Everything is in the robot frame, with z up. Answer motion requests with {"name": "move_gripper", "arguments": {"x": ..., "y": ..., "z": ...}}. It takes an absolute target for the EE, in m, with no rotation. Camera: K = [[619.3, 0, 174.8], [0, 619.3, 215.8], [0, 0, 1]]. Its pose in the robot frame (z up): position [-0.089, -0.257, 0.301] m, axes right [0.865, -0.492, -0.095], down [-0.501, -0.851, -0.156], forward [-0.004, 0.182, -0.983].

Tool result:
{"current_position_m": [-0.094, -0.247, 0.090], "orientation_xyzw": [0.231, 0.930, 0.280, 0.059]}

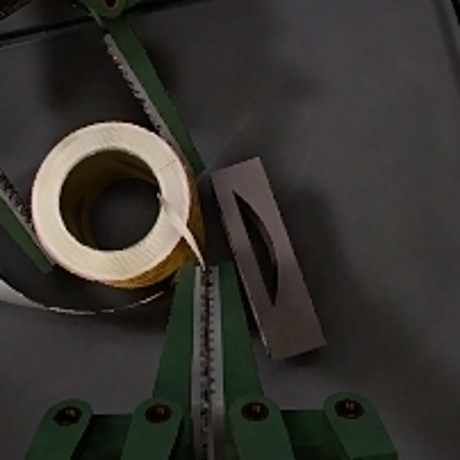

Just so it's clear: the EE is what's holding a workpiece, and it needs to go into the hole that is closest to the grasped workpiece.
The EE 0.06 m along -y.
{"name": "move_gripper", "arguments": {"x": -0.094, "y": -0.307, "z": 0.090}}
